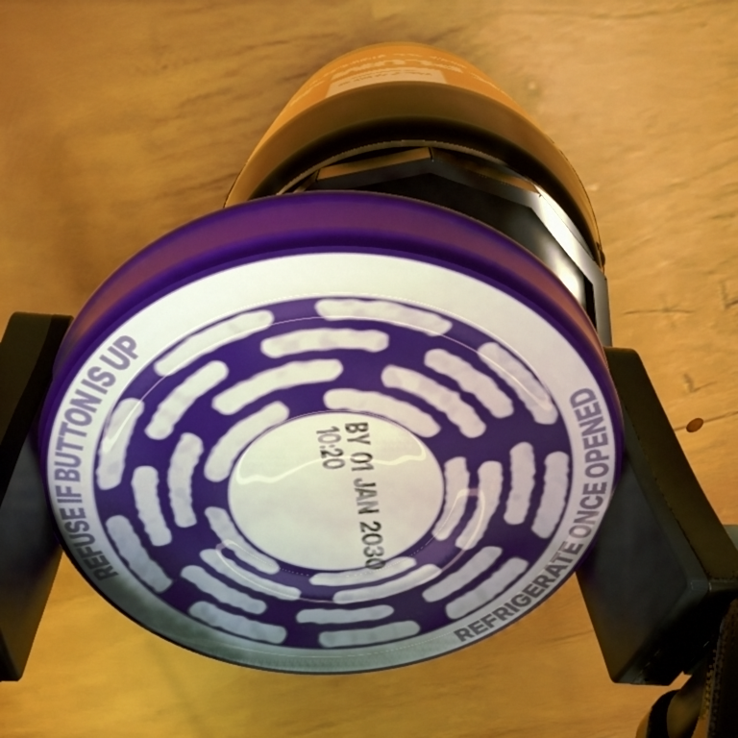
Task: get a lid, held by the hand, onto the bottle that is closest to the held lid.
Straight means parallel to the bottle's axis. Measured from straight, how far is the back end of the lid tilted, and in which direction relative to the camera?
9.4°, away from the camera
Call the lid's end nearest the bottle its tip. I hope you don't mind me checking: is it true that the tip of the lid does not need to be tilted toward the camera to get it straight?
Yes
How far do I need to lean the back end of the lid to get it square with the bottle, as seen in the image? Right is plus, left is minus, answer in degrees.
-4.5°
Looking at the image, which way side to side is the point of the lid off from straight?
Left
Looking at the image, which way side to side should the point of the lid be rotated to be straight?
Right
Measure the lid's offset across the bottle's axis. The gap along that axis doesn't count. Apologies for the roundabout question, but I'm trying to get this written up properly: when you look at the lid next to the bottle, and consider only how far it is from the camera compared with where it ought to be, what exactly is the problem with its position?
It's too far from the camera
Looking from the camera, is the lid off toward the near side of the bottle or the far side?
Far side
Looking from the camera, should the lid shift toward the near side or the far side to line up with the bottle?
Near side
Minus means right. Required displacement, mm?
-9.8 mm
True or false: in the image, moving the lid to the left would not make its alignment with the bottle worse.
False
